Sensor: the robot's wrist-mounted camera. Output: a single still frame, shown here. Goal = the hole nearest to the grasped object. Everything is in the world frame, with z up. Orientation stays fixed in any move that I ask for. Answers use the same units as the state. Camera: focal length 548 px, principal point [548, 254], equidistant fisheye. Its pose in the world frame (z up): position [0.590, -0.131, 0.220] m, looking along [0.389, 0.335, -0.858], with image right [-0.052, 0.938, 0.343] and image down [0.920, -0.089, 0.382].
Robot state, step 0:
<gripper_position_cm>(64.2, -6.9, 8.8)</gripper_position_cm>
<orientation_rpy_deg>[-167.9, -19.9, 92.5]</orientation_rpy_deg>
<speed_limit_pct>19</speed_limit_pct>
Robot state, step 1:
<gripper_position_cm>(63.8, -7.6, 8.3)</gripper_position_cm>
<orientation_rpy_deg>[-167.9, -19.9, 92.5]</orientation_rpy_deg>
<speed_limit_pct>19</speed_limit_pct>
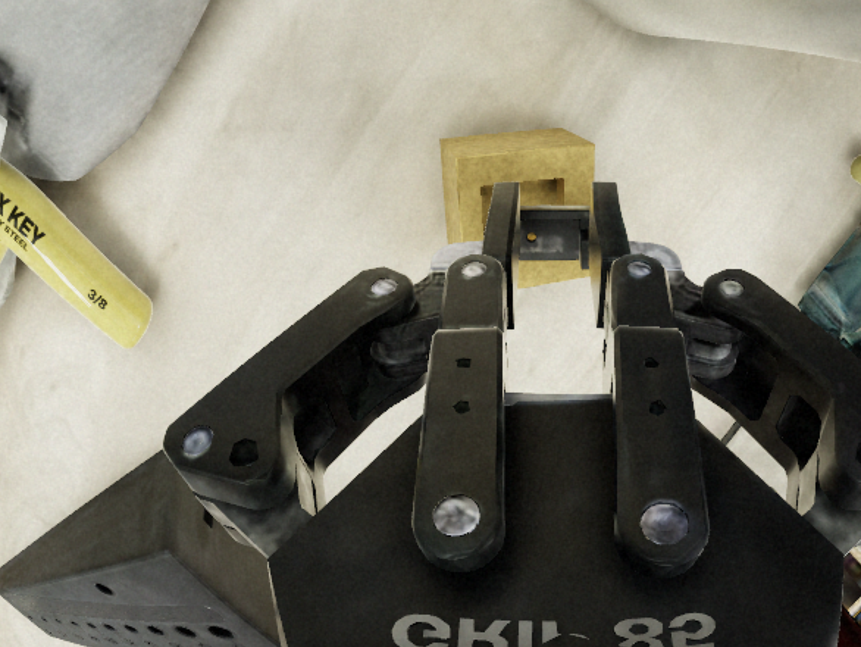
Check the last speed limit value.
19%
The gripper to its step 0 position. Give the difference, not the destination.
(0.4, 0.7, 0.5)
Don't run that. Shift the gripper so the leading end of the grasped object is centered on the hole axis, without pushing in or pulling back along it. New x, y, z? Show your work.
Now at (63.8, -7.6, 8.3)
Move by (-0.2, -0.5, 0.0)
x: 63.8 - 0.2 = 63.6
y: -7.6 - 0.5 = -8.1
z: 8.3 + 0.0 = 8.3
So: (63.6, -8.1, 8.3)
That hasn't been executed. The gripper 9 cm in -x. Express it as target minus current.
(-9.0, 0.0, 0.0)
